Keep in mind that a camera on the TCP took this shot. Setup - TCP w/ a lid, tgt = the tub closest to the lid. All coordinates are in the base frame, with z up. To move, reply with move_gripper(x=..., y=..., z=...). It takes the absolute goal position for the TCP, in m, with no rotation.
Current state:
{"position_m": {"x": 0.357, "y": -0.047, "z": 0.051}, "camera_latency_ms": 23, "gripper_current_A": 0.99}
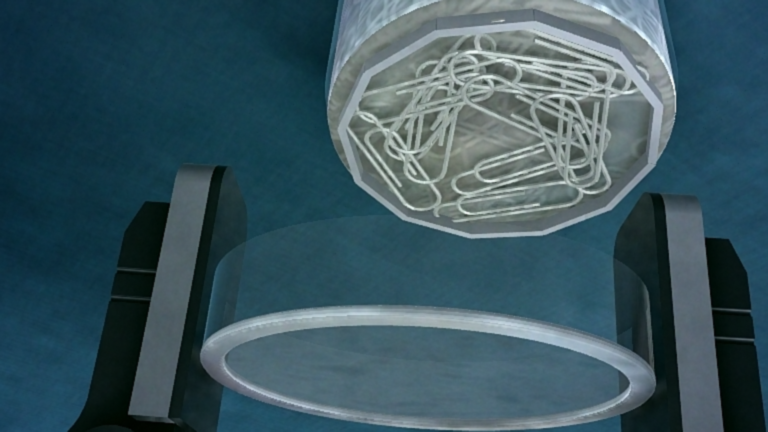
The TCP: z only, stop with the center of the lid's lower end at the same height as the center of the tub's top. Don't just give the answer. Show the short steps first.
Now at {"x": 0.357, "y": -0.047, "z": 0.051}
Move by {"x": 0.000, "y": 0.000, "z": -0.033}
x: 0.357 + 0.000 = 0.357
y: -0.047 + 0.000 = -0.047
z: 0.051 - 0.033 = 0.018
So: move_gripper(x=0.357, y=-0.047, z=0.018)
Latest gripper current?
0.99 A
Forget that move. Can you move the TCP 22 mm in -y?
move_gripper(x=0.357, y=-0.069, z=0.051)
